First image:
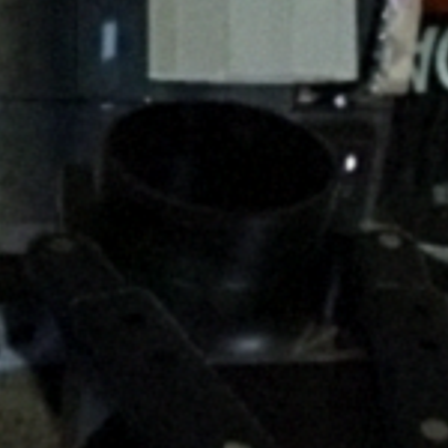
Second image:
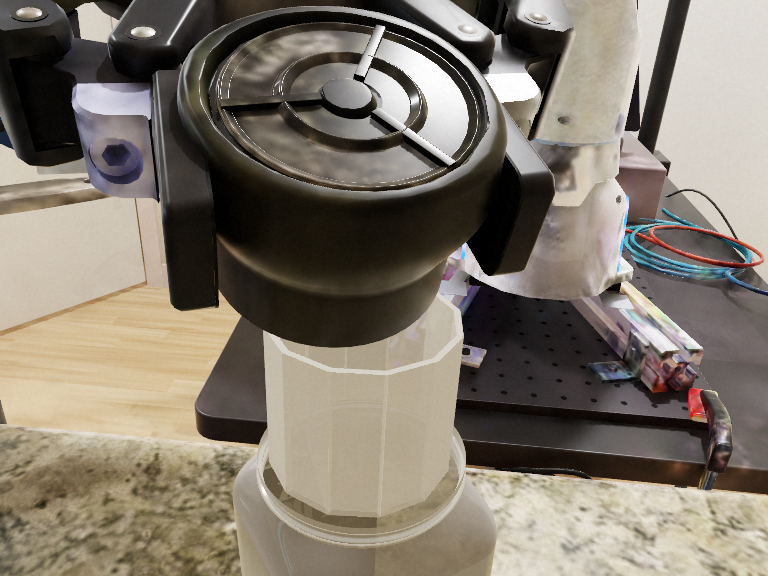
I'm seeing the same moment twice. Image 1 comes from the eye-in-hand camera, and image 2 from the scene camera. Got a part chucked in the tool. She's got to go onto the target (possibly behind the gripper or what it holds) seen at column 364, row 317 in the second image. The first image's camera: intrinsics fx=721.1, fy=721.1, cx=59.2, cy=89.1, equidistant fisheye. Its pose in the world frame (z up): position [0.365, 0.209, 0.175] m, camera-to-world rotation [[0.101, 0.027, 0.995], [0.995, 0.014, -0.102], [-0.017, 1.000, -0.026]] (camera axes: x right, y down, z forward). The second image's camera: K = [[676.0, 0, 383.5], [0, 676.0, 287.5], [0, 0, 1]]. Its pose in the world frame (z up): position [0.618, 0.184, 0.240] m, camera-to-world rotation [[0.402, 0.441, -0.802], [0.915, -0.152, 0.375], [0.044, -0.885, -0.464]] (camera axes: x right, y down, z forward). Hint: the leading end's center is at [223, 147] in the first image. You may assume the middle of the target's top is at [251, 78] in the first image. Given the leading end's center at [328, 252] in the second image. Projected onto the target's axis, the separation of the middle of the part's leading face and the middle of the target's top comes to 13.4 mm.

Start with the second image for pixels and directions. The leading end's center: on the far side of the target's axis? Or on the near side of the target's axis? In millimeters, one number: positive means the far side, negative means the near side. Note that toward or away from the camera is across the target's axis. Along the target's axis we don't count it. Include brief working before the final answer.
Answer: The second image: leading end at [328, 252], target at [364, 317]
The first image: leading end at [223, 147], target at [251, 78]
Let g be the gap along the axis, d the offset away from the second image's camera, and s the offset to the right in the second image
s ≈ -7.7 mm
In the second image it looks 12.9 mm out along the axis: 0.86 g + 0.5 d + 0.02 s = 12.9
In the first image it looks 13.1 mm out along the axis: 1.0 g - 0.04 d + 0.02 s = 13.1
Solving: g = 13.4 mm, d = 3.1 mm
=> 3.1
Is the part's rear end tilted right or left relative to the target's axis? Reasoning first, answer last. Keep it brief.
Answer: Leading end at [328, 252]
30 mm back along its center line: [344, 138]
If it were straight, that would be at [329, 102]
The difference has a component of 17.0 px right
At about 5.76 px/mm, that's 17.0 / 5.76 = 3.0 mm
Its rear end leans asin(3.0 / 30) = 6° that way, so its leading end points left
=> right
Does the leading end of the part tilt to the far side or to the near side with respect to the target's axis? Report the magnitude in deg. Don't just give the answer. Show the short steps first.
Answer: If it were straight, the part would be seen about 65° from end-on
It's seen about 40° from end-on
Its rear end leans 65 - 40 = 25° to the near side, so its leading end points to the far side
=> far side, 25°
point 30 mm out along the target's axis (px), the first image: [247, 230]
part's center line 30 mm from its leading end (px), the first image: [202, 272]
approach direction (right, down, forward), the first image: [0.02, -1.00, 0.03]
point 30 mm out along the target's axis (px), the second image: [369, 179]
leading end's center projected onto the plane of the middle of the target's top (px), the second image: [327, 310]
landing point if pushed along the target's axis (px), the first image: [224, 76]
